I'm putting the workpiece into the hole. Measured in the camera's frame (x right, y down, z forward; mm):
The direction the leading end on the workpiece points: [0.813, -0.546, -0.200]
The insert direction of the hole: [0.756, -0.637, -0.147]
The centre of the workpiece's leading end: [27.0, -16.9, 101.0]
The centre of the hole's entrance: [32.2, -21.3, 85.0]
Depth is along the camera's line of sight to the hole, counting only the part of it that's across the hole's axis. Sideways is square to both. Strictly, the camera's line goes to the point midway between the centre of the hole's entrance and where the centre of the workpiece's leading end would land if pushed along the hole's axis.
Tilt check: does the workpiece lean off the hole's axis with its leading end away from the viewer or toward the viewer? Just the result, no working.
Toward

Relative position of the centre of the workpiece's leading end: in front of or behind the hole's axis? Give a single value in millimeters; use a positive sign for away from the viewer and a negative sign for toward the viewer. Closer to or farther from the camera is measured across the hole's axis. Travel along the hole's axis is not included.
+14.9

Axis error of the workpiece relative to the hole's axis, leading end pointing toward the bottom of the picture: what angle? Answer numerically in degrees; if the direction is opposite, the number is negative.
+6
